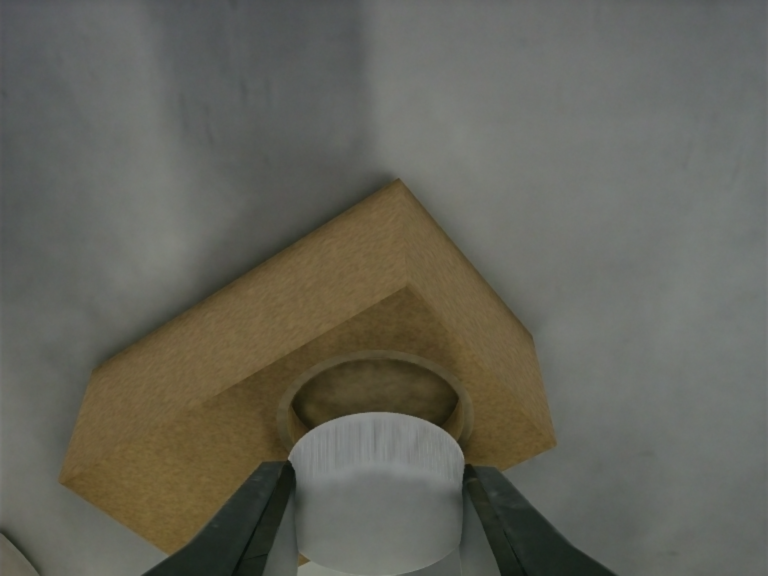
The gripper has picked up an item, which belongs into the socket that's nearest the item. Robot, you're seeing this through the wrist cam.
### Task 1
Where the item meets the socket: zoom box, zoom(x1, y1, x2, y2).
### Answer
zoom(220, 206, 590, 576)
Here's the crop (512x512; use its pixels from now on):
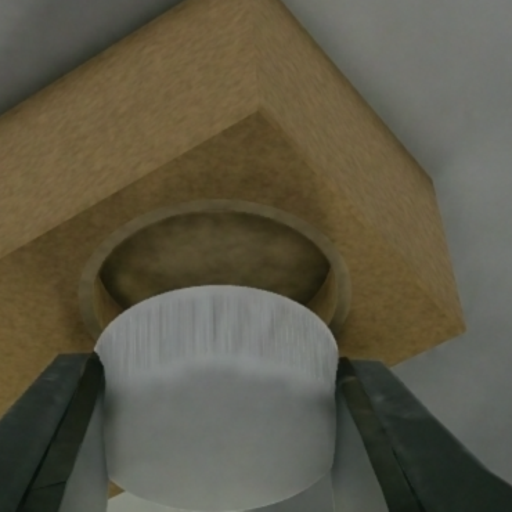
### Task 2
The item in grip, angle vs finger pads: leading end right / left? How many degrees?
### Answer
Left, 1.2°
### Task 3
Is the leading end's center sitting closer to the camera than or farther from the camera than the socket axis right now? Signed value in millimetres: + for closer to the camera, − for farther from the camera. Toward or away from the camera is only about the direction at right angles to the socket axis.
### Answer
-2.4
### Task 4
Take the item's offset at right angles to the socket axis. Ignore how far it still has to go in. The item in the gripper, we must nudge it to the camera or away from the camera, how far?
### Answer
To the camera, 2.4 mm.
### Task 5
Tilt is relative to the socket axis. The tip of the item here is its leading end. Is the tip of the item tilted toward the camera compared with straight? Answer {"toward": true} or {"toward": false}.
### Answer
{"toward": true}
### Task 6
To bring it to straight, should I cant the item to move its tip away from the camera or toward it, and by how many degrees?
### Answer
Tip away from the camera, 3.8°
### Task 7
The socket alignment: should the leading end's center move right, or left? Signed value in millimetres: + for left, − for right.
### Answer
-0.2
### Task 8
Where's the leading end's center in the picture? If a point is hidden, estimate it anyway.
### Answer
(215, 363)
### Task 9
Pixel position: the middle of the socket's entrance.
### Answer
(215, 299)
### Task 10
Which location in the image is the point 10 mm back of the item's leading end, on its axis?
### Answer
(217, 438)
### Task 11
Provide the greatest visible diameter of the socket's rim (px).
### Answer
245 px
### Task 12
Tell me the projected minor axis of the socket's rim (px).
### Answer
168 px
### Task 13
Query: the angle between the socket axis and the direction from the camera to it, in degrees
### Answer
47.1°
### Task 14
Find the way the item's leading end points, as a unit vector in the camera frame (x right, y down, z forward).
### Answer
[-0.03, -0.68, 0.74]
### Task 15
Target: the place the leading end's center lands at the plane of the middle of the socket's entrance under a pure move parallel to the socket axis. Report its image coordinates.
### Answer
(214, 313)
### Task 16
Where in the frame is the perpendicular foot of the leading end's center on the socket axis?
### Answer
(216, 349)
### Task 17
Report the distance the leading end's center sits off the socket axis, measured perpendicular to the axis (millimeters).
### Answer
2.4 mm
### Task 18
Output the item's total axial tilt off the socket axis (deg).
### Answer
3.8°
